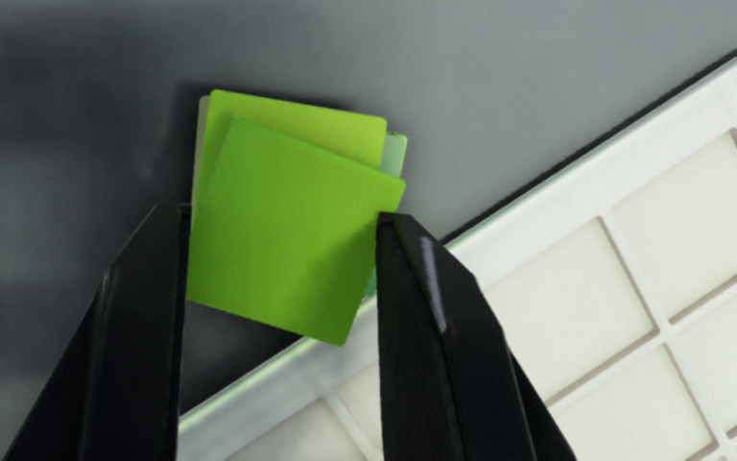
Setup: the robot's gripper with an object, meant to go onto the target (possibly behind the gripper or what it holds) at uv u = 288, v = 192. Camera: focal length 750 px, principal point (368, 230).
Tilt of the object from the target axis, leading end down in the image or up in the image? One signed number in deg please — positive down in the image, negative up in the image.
3
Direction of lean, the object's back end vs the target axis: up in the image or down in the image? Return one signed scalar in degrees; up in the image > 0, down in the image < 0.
3
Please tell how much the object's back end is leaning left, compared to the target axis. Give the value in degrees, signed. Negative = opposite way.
-2
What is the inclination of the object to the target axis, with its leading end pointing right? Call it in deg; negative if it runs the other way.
-2
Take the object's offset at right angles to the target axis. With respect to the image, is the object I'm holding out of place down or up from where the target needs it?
down
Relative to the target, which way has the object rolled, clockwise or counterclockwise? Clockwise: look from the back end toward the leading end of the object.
Clockwise
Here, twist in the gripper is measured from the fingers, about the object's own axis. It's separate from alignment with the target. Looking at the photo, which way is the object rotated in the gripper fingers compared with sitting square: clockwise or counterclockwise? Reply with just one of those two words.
clockwise
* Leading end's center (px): (288, 232)
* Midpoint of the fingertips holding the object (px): (289, 222)
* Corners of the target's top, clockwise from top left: (209, 88), (388, 118), (359, 287), (186, 267)
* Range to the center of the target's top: 11.4 cm
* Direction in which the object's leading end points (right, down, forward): [-0.22, -0.16, 0.96]
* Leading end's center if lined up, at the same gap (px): (290, 197)
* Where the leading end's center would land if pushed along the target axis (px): (286, 226)
